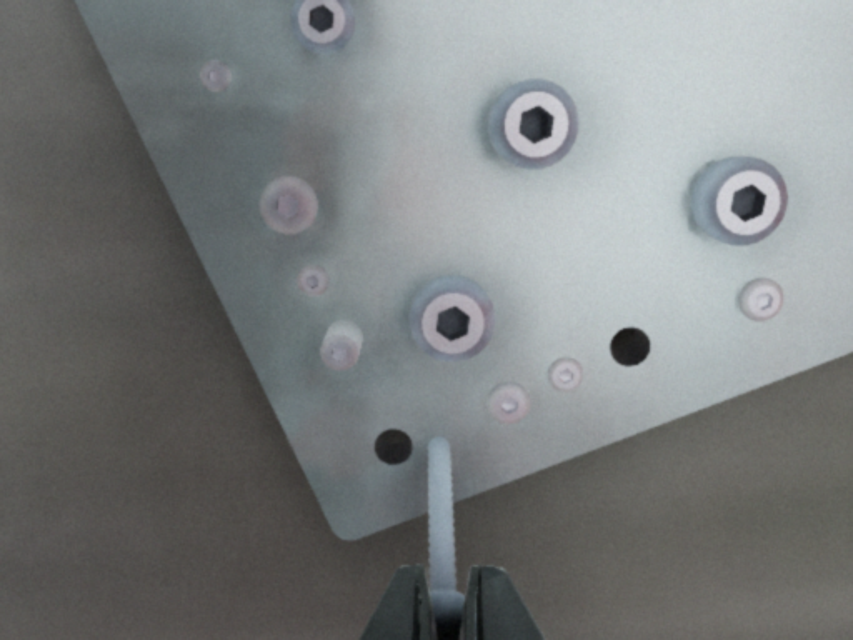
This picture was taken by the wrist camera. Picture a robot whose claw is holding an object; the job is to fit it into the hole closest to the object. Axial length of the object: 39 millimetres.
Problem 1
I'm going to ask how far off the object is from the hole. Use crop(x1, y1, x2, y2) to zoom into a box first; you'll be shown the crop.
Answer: crop(300, 380, 520, 600)
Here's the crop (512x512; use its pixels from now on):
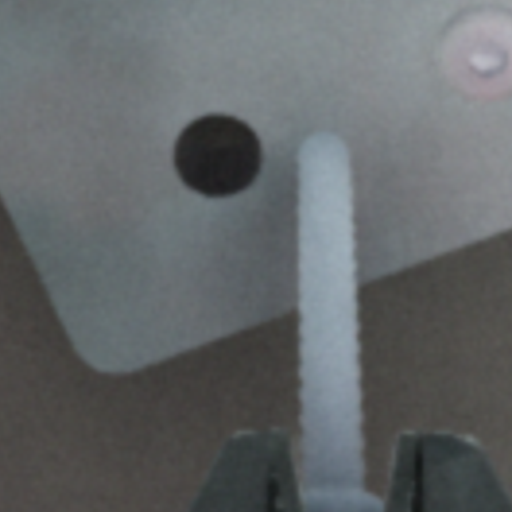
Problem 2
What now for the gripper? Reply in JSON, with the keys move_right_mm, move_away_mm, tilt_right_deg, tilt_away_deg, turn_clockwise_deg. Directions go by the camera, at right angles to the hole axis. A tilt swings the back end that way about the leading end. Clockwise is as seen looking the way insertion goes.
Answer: {"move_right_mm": -7.1, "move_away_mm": 0.9, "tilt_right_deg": 1, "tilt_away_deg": -13, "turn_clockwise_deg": 0}
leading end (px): (323, 150)
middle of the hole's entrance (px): (217, 156)
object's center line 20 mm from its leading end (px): (329, 351)
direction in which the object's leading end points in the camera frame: [0.00, -0.44, 0.90]
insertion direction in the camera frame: [-0.01, -0.23, 0.97]
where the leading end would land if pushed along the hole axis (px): (323, 143)
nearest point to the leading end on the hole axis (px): (217, 162)
